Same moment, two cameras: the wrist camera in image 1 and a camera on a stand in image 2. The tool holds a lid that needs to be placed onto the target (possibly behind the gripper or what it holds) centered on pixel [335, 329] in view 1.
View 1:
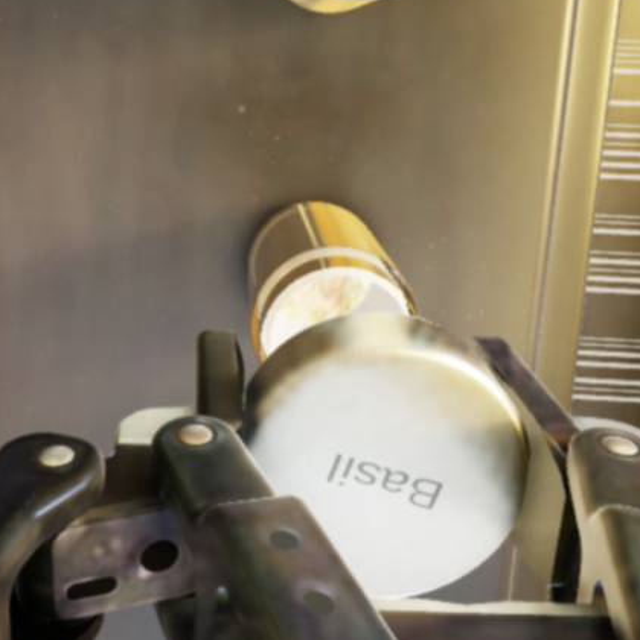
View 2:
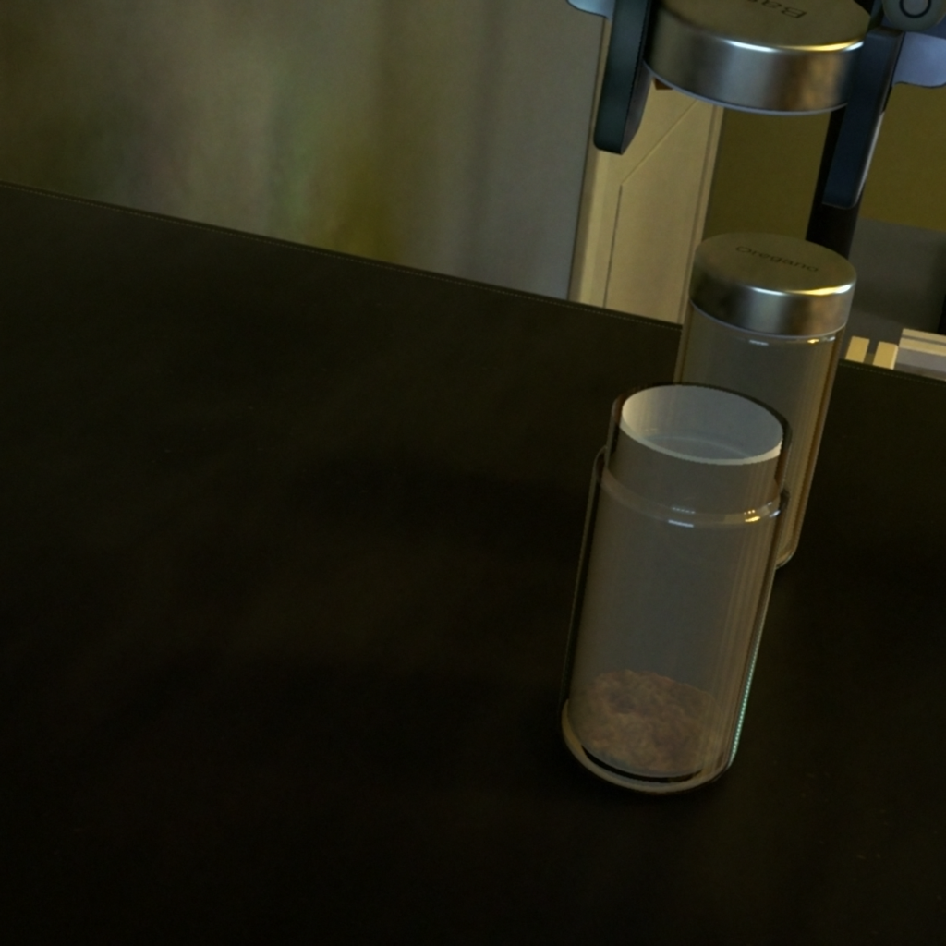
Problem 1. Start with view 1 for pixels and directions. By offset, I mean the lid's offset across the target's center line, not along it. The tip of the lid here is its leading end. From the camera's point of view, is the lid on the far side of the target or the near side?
The near side
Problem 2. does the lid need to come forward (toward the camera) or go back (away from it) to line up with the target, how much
back, 10.0 mm
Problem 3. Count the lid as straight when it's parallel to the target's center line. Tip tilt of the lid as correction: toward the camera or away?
As correction, the tip should be tilted 7° away from the camera.
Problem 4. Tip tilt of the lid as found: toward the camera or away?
As found, the tip is tilted 7° toward the camera.
